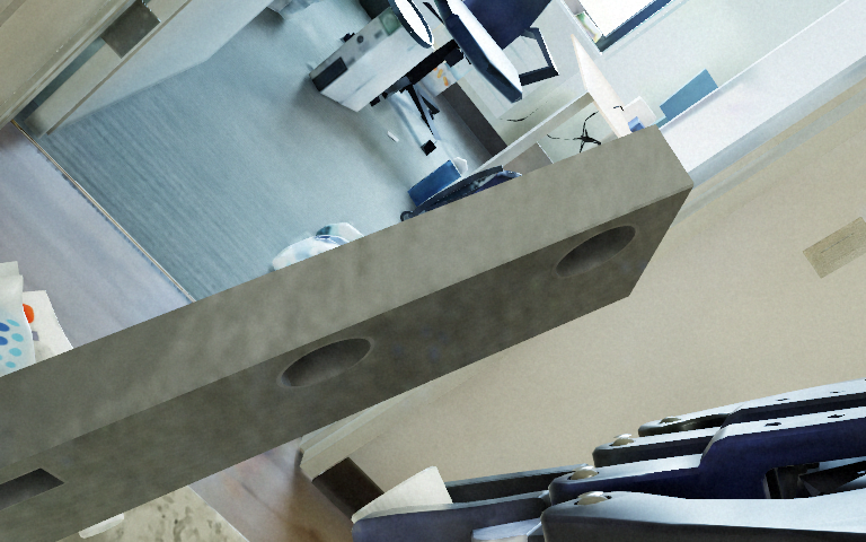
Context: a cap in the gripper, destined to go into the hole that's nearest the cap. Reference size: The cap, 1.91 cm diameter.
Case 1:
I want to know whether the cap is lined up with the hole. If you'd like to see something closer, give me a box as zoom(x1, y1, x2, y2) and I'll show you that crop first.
zoom(210, 222, 530, 542)
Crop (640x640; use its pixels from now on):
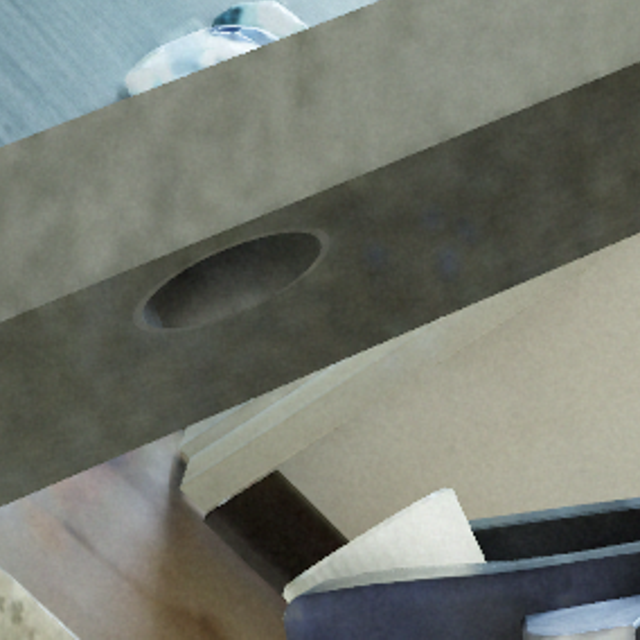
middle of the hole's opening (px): [233, 281]
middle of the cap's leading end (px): [365, 536]
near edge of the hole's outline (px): [219, 251]
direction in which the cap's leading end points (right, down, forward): [-0.52, -0.83, 0.22]
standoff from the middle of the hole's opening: 0.030 m
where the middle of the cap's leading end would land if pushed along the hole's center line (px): [249, 268]
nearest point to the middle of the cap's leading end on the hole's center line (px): [347, 548]
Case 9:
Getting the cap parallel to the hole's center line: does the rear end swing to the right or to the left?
left
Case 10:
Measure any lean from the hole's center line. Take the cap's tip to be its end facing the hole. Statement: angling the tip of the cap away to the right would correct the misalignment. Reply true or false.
true
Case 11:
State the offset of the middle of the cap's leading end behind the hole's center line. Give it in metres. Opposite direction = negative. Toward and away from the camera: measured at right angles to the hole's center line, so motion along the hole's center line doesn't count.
-0.002
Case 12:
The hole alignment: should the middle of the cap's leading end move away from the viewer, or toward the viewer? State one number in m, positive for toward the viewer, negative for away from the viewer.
-0.002
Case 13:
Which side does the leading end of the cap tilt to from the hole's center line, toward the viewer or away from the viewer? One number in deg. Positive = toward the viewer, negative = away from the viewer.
8
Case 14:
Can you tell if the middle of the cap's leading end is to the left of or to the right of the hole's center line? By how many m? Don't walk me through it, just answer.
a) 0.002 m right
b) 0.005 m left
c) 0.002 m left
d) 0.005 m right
a
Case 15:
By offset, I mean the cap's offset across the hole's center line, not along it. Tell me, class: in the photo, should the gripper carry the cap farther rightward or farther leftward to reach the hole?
It should carry it farther leftward.
